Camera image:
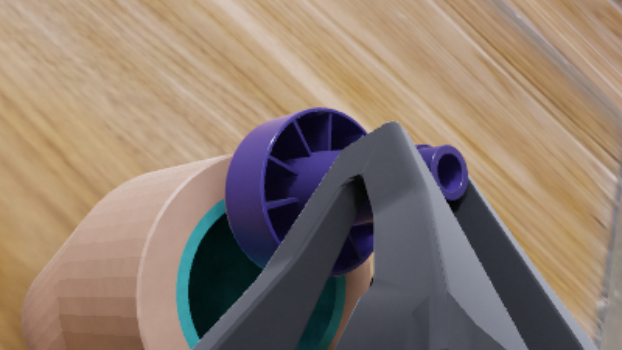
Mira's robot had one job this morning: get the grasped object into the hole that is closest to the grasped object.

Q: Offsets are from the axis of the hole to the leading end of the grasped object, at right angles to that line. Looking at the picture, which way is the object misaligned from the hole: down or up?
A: Up
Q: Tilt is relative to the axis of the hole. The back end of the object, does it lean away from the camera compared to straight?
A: Yes
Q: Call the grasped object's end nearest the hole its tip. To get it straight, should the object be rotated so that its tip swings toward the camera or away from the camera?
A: Away from the camera
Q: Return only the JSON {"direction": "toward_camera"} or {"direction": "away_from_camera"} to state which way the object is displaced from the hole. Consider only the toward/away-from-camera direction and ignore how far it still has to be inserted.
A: {"direction": "away_from_camera"}
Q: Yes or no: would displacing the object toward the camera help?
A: Yes
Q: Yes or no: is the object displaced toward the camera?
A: No
